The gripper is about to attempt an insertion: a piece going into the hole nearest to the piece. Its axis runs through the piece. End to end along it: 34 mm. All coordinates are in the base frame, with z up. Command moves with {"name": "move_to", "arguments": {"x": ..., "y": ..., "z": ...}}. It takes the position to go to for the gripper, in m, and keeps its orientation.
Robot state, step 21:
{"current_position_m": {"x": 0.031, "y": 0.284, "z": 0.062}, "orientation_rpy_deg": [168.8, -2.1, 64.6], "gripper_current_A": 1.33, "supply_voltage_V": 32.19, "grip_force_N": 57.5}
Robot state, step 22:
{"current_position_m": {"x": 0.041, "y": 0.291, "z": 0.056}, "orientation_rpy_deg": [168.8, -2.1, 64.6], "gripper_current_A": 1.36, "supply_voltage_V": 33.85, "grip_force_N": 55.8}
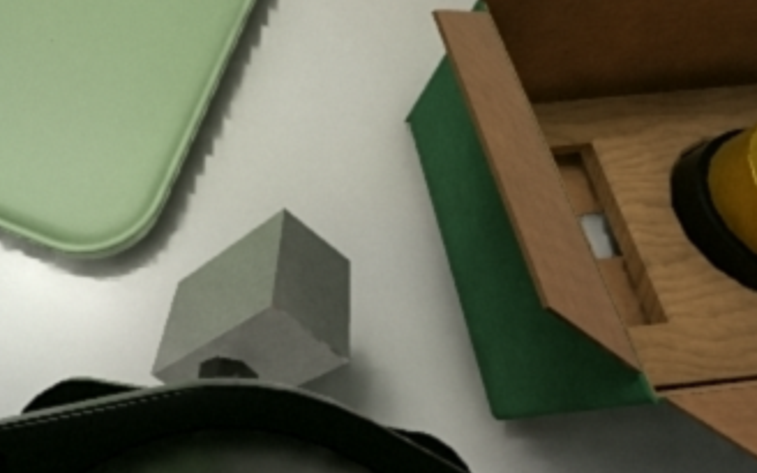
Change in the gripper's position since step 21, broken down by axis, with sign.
{"x": 0.010, "y": 0.007, "z": -0.006}
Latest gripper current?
1.36 A
